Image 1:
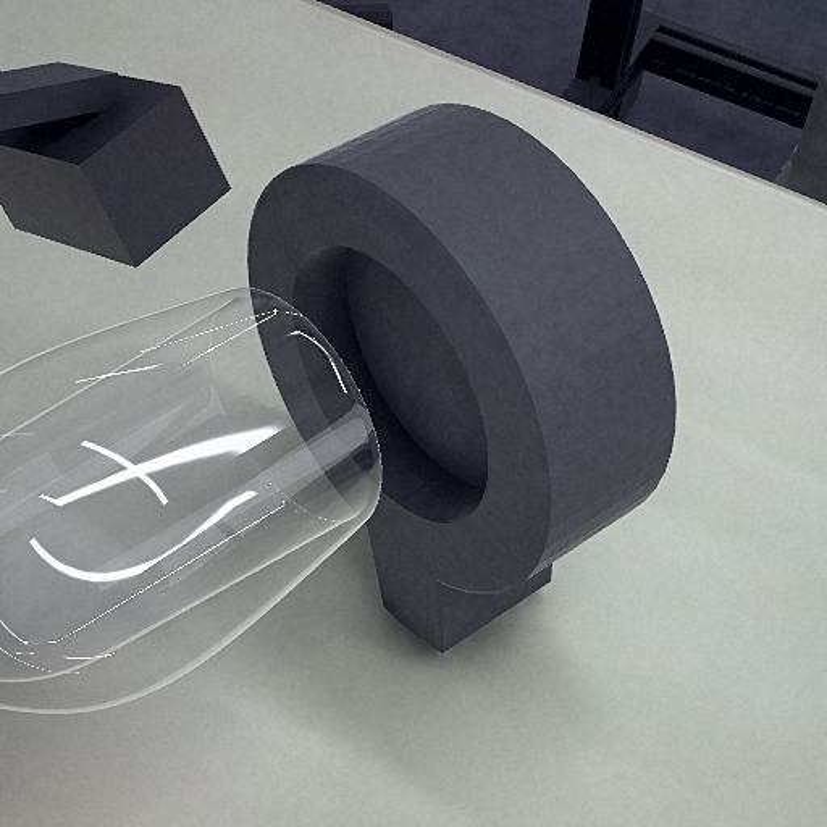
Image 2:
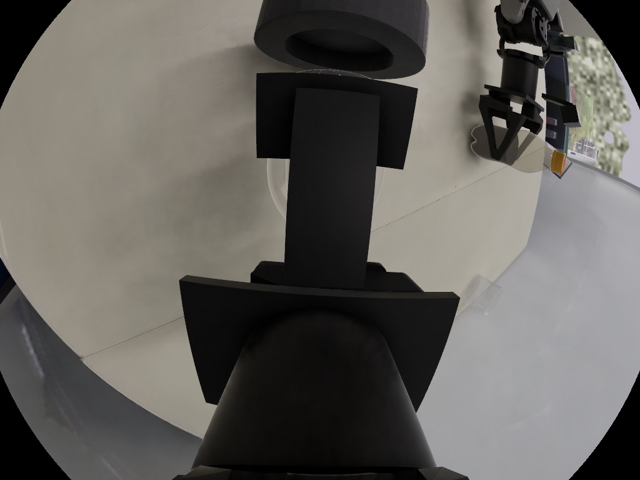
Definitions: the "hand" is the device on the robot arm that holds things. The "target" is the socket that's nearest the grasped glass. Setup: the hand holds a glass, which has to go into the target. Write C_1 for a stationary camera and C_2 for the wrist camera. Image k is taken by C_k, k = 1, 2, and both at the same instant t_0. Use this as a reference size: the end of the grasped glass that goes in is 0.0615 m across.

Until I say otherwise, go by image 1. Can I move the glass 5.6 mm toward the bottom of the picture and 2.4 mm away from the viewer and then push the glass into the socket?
No. Swing the glass's back end 5 deg away from the viewer, pivoting on its leading end. Then make that move, and guide it straight in.

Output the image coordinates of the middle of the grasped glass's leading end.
[291, 409]

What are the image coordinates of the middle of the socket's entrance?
[385, 387]

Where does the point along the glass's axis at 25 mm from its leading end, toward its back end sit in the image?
[198, 462]

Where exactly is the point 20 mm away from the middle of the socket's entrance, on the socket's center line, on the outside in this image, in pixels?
[313, 427]

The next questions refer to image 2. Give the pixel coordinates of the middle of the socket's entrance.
[339, 53]

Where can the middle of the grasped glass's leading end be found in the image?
[332, 84]

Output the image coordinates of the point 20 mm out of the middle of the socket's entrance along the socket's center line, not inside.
[334, 81]

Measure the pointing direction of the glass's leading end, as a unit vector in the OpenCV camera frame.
[0.07, -0.93, -0.37]

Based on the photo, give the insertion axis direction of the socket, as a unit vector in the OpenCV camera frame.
[0.15, -0.91, -0.39]

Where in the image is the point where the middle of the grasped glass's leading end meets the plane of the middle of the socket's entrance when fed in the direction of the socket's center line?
[338, 49]

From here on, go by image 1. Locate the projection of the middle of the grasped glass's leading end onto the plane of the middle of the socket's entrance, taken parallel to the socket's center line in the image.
[377, 362]
